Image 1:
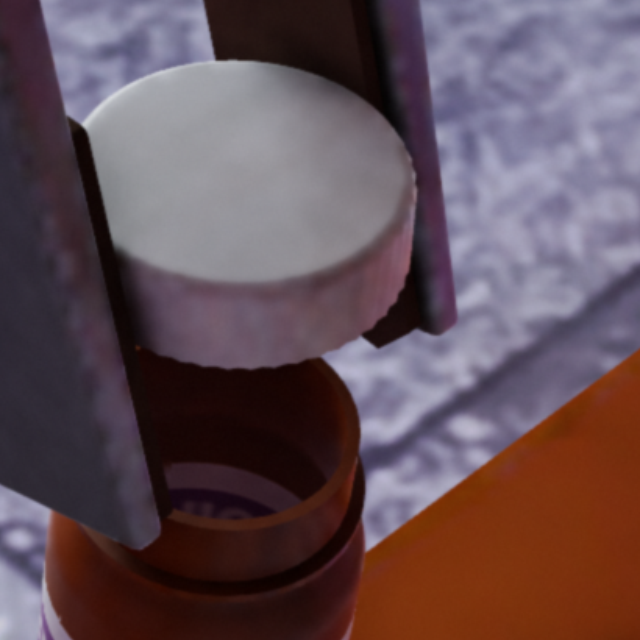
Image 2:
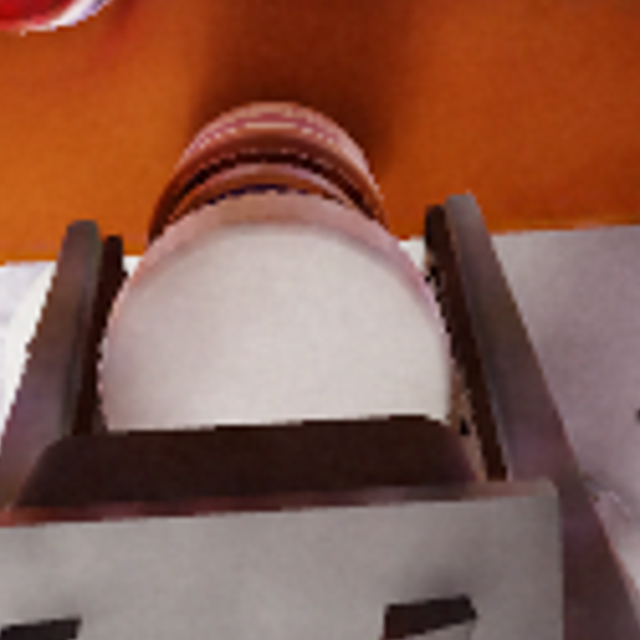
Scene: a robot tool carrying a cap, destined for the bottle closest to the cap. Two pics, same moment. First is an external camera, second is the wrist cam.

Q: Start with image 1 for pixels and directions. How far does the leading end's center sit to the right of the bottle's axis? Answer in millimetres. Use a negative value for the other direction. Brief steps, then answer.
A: Leading end at [235, 245], bottle at [223, 421]
Gap along the axis ≈ 29.5 mm
Pushed straight on, it lands at [211, 427]
Its miss has a component of 11.1 px left
Scale that way ≈ 8.96 px/mm
Offset = 11.1 / 8.96 = 1.2 mm
=> -1.2
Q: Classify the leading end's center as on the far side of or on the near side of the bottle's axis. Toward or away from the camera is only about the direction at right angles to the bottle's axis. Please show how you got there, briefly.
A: Image 1: leading end at [235, 245], bottle at [223, 421]
Image 2: leading end at [275, 353], bottle at [265, 288]
Let g be the gap along the axis, d the offset away from image 1's camera, and s the offset to the right in image 1
s ≈ -1.2 mm
In image 1 it looks 18.6 mm out along the axis: 0.66 g + 0.75 d = 18.6
In image 2 it looks 1.6 mm across the axis (right is positive): -0.67 d - 0.74 s = 1.6
Solving: g = 29.4 mm, d = -1.1 mm
=> Near side
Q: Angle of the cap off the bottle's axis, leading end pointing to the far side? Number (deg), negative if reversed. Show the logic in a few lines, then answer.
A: If it were straight, the cap would be seen about 44° from end-on
It's seen about 47° from end-on
Its tail end leans 47 - 44 = 3° to the far side, so its leading end points to the near side
=> -3
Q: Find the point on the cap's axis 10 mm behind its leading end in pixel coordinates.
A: [239, 174]
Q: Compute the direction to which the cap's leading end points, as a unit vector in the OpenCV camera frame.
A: [-0.03, 0.74, 0.68]
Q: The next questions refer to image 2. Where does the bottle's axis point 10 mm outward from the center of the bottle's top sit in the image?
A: [264, 307]
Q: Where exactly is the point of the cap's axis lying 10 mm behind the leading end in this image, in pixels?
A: [275, 388]
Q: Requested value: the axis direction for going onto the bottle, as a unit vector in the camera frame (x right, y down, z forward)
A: [0.03, -0.25, 0.97]
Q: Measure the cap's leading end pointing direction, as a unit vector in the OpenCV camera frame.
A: [0.02, -0.32, 0.95]
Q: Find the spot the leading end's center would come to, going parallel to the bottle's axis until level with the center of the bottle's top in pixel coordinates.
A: [278, 289]
